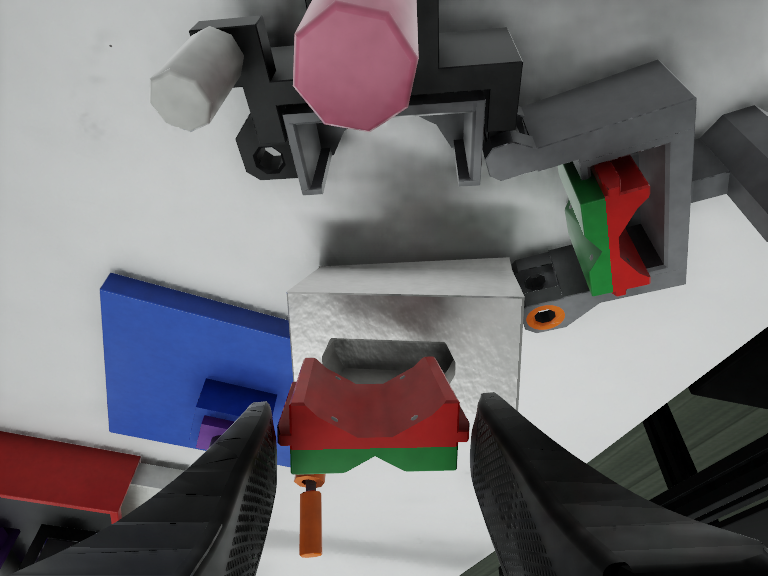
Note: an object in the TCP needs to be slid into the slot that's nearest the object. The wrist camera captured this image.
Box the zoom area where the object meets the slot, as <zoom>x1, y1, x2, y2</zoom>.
<zoom>230, 190, 530, 490</zoom>
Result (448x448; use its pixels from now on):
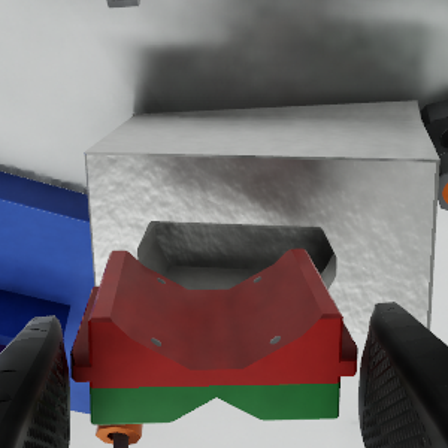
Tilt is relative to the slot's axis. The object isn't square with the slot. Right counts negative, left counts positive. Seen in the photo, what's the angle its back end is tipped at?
-10°
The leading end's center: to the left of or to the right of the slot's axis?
left
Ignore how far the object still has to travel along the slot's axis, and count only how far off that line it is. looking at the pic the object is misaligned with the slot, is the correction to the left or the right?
to the right
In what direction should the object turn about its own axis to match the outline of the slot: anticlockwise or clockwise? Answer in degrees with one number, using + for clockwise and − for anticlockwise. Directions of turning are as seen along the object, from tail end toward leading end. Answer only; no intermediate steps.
-2
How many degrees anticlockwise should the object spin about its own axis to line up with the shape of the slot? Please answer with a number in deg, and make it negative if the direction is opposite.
2
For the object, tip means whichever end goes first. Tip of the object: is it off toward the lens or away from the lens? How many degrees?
Away from the lens, 9°
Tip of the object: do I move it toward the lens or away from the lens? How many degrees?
Toward the lens, 9°
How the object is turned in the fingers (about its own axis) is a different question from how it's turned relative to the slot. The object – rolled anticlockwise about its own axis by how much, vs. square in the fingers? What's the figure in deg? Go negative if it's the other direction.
-1
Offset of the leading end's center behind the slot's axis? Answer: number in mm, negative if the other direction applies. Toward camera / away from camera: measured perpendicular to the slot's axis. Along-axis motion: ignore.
-2.4
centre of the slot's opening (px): (234, 262)
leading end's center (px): (208, 290)
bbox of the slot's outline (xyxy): [138, 221, 336, 302]
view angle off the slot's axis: 26 degrees
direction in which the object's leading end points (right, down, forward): [-0.07, -0.17, 0.98]
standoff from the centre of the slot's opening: 23.1 mm
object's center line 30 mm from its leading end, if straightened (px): (177, 367)
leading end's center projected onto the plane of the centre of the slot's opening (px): (226, 248)
